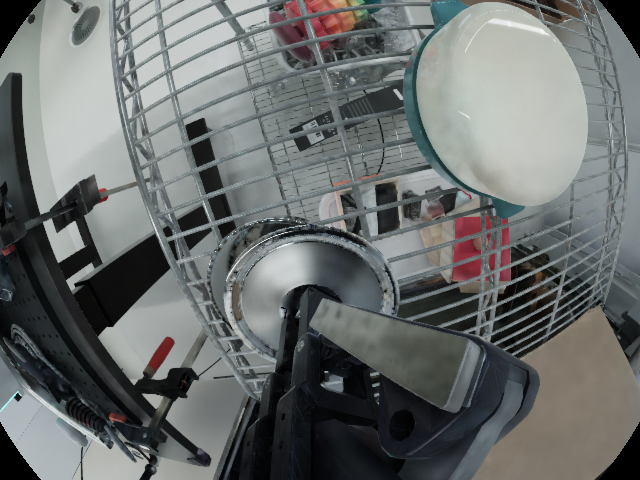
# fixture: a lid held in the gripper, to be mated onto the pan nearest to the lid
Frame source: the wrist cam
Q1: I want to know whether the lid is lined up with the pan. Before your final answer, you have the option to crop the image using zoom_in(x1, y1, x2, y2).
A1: zoom_in(160, 110, 500, 450)
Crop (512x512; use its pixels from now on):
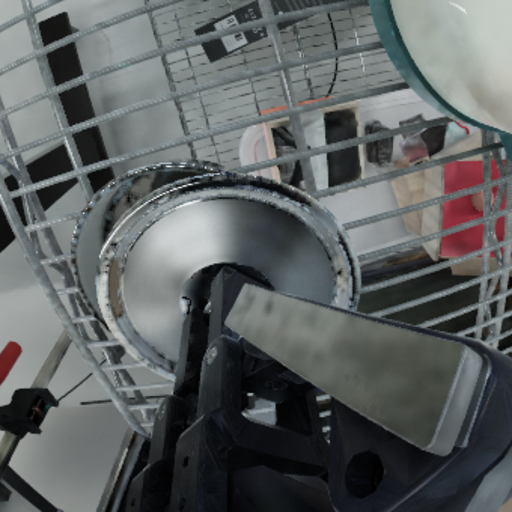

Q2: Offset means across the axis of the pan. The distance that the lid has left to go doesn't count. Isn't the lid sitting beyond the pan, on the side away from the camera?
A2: No

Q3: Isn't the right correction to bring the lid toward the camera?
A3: No
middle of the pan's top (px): (182, 280)
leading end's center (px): (228, 297)
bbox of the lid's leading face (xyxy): [115, 190, 341, 374]
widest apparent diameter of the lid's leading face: 225 px
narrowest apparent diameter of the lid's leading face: 184 px
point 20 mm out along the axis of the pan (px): (175, 309)
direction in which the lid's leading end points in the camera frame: [-0.03, -0.35, 0.94]
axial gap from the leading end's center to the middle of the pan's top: 15.1 mm
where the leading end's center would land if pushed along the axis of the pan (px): (228, 276)
